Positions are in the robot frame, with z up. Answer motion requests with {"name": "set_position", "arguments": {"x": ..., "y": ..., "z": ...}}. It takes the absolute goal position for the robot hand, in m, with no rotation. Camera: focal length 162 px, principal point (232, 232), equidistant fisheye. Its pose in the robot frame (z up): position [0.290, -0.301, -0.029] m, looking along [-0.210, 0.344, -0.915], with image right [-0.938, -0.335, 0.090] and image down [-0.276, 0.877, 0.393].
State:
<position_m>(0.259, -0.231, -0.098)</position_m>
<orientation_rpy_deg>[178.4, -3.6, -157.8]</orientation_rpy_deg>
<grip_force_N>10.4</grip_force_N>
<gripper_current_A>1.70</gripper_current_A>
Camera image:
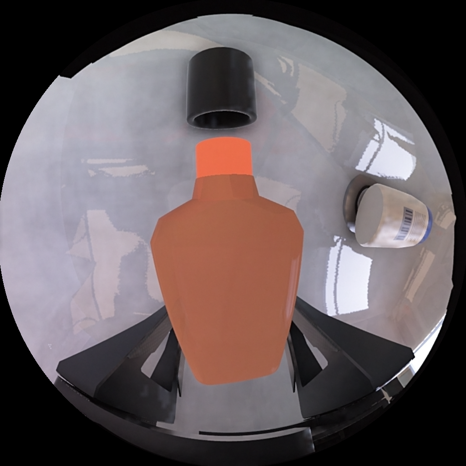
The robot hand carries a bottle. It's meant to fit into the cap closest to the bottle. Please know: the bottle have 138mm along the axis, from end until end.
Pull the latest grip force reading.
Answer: 10.4 N
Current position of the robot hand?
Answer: (0.259, -0.231, -0.098)
